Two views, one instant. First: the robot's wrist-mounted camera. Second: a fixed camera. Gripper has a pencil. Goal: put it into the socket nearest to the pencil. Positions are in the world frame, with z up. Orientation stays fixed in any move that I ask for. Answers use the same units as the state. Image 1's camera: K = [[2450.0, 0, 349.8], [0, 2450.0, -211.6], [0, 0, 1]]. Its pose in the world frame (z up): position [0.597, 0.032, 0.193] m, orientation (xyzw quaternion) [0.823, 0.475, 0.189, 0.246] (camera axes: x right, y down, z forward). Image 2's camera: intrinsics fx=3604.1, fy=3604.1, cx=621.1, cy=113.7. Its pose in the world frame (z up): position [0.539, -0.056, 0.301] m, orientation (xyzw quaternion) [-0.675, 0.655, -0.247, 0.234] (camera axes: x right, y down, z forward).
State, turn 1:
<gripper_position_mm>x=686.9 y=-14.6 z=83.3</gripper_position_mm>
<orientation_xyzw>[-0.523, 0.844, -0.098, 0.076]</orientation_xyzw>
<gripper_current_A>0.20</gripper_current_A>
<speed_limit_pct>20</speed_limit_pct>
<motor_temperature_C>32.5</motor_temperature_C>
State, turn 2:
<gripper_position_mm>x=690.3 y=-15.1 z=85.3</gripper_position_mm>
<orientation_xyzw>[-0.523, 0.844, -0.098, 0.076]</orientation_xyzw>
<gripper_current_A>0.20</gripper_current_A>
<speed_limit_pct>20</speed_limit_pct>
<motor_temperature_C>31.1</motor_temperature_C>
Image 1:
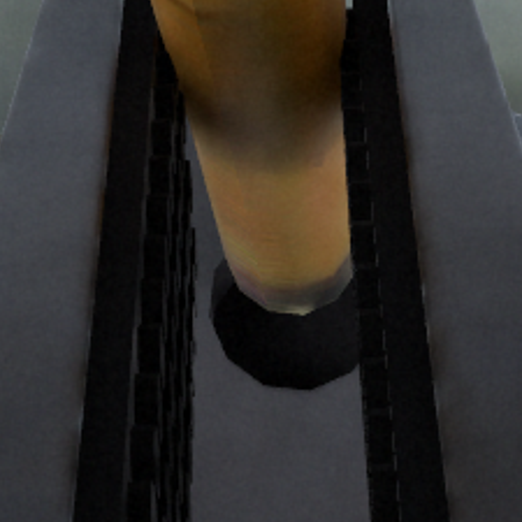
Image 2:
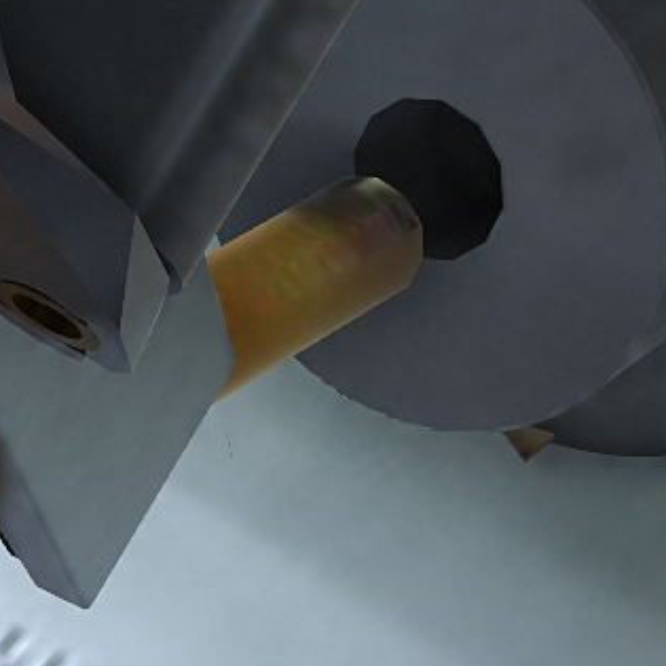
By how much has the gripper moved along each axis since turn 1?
x=3.4 y=-0.5 z=2.0
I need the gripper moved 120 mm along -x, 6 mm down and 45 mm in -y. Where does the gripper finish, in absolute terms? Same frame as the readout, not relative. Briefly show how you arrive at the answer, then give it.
Now at x=690.3 y=-15.1 z=85.3
Move by x=-120.0 y=-45.0 z=-6.0
x: 690.3 - 120.0 = 570.3
y: -15.1 - 45.0 = -60.1
z: 85.3 - 6.0 = 79.3
Answer: x=570.3 y=-60.1 z=79.3
